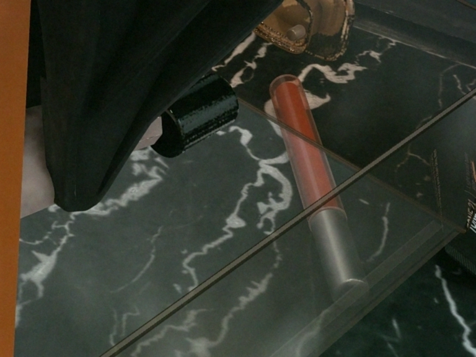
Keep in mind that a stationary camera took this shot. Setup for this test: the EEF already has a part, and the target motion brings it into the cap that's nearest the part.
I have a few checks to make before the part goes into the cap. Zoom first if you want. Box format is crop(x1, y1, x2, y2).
crop(80, 70, 200, 190)
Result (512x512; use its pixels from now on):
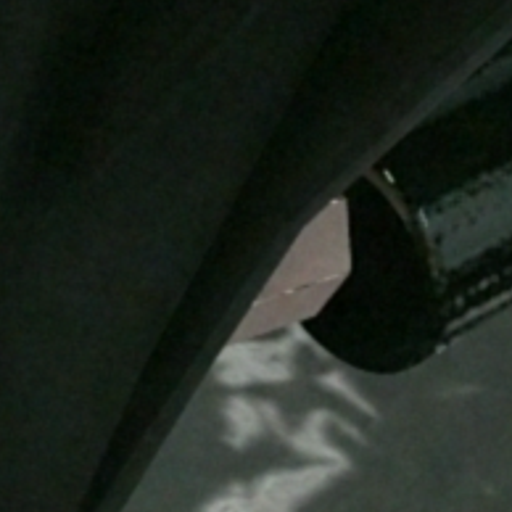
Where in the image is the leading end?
(280, 222)
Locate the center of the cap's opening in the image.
(345, 257)
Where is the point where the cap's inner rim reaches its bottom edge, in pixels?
(397, 353)
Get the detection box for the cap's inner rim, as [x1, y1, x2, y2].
[267, 156, 424, 356]
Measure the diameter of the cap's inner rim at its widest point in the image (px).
216
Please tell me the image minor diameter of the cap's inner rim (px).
134
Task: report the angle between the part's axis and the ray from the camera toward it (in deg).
45.4
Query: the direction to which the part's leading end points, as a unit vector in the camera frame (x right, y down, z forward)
[0.62, -0.25, 0.74]
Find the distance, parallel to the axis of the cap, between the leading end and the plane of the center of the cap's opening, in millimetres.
3.7 mm
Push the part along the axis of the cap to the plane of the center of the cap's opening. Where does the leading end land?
(319, 201)
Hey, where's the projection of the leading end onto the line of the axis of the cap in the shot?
(306, 278)
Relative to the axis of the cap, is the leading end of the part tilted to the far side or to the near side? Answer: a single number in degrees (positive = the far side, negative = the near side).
7.5
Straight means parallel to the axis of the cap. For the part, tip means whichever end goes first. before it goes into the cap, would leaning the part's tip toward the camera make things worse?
no
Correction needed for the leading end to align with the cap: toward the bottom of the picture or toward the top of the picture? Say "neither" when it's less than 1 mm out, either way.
Down
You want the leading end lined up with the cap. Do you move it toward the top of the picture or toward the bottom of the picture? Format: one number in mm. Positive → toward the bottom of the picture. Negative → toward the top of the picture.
4.1
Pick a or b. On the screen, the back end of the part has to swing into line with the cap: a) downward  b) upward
a
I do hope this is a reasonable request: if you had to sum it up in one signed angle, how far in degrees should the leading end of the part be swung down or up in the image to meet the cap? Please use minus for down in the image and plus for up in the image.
+7.3°
